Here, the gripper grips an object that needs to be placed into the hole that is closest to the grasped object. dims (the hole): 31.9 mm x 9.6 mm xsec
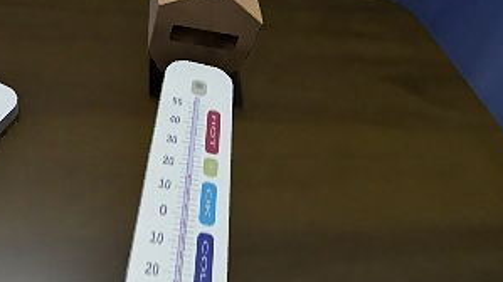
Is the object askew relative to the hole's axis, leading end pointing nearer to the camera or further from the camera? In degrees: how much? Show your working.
If it were straight, the object would be seen about 44° from end-on
It's seen about 42° from end-on
Its tail end leans 44 - 42 = 2° nearer to the camera, so its leading end points further from the camera
Answer: 2 degrees further
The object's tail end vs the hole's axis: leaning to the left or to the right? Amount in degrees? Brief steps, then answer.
Leading end at [199, 69]
50 mm back along its center line: [189, 157]
If it were straight, that would be at [205, 159]
The difference has a component of 15.8 px to the left
At about 2.6 px/mm, that's 15.8 / 2.6 = 6.1 mm
Its tail end leans asin(6.1 / 50) = 7° that way, so its leading end points to the right
Answer: 7 degrees left
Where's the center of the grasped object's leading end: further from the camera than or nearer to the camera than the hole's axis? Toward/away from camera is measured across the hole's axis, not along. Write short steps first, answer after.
Leading end at [199, 69], hole at [204, 38]
Gap along the axis ≈ 13.1 mm
Pushed straight in, it lands at [197, 51]
Its miss has a component of 12.3 px further from the camera
Scale that way ≈ 1.61 px/mm
Offset = 12.3 / 1.61 = 7.6 mm
Answer: Further
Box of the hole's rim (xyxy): [168, 24, 239, 51]
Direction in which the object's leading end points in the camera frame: [0.08, -0.73, 0.68]
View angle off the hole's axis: 40 degrees
